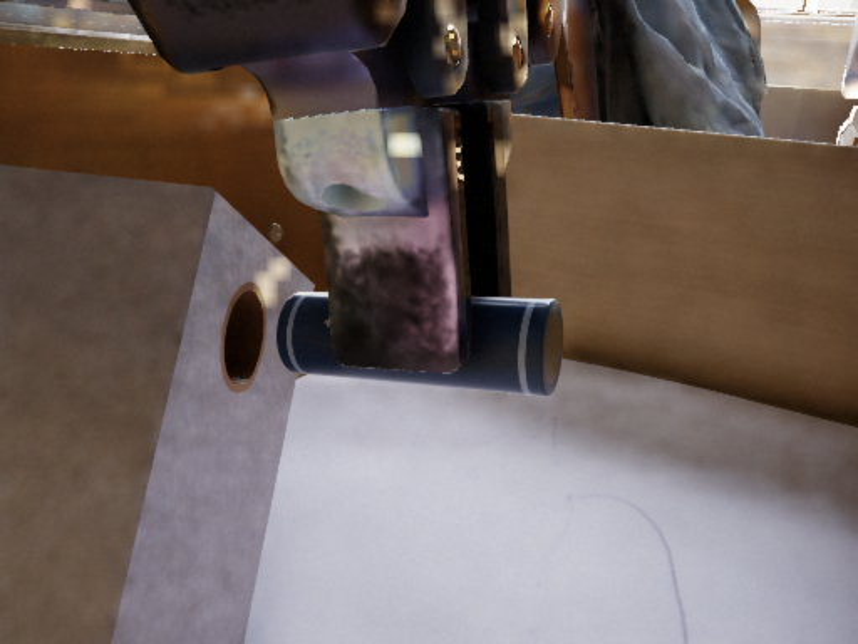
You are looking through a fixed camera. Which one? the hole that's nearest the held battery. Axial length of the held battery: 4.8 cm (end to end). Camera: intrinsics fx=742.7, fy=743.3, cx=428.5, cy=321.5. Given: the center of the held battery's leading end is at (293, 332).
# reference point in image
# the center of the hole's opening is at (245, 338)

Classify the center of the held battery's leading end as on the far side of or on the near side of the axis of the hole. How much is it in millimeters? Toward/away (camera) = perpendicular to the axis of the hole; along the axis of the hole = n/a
1 mm to the near side
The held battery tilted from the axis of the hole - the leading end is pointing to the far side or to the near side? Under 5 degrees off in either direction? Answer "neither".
Far side
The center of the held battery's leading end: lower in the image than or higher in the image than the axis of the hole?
Higher
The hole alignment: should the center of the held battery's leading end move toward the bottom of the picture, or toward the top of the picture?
Down
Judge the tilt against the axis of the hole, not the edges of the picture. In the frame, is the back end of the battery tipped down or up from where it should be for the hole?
up
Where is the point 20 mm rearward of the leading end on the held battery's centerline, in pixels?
(392, 339)
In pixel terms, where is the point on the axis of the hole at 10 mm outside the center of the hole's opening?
(297, 346)
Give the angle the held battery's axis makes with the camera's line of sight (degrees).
55
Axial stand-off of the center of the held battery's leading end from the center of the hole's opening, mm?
9 mm
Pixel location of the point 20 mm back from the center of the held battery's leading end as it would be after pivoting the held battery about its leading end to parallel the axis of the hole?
(402, 347)
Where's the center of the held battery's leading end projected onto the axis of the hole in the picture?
(293, 345)
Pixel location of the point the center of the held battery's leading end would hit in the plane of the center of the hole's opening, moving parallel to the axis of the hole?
(245, 326)
